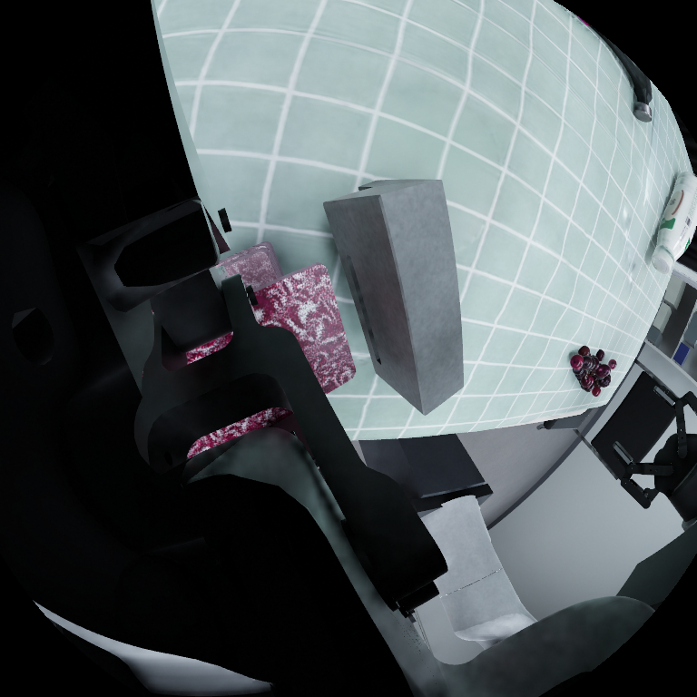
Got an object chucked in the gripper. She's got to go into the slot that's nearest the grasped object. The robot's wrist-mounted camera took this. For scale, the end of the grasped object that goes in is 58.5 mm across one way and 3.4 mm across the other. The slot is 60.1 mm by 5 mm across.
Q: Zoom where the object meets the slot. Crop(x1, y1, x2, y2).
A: crop(210, 200, 440, 430)
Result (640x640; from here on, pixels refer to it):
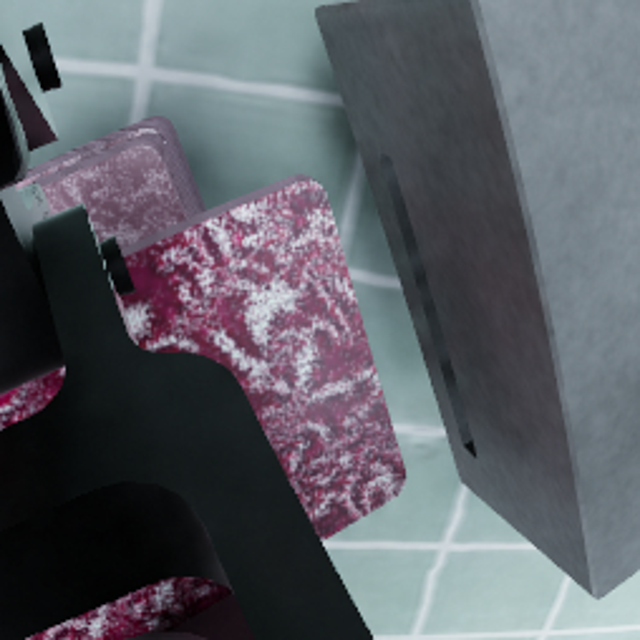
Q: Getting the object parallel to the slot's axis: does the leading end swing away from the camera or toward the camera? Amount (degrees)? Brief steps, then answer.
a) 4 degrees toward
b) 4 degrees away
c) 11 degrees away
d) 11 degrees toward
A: If it were straight, the object would be seen about 74° from end-on
It's seen about 63° from end-on
Its back end leans 74 - 63 = 11° toward the camera, so its leading end points away from the camera
So: d
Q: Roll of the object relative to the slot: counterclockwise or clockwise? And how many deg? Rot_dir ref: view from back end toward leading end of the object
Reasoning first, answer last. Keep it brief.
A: Across its leading end, its midline runs from (319, 174) to (407, 479)
Matched to the slot, that would run from (325, 175) to (401, 475)
So it's rolled about 3° counterclockwise
So: 3 degrees counterclockwise
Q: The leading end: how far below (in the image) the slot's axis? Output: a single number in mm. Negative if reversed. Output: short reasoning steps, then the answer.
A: Leading end at (367, 339), slot at (432, 318)
Gap along the axis ≈ 12.2 mm
Pushed straight in, it lands at (429, 307)
Its miss has a component of 11.0 px up in the image
Scale that way ≈ 5.98 px/mm
Offset = 11.0 / 5.98 = 1.8 mm
So: -1.8
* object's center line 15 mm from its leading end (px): (290, 381)
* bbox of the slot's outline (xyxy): [377, 151, 476, 458]
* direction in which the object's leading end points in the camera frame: [0.78, -0.46, 0.42]
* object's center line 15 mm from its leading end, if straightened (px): (285, 383)
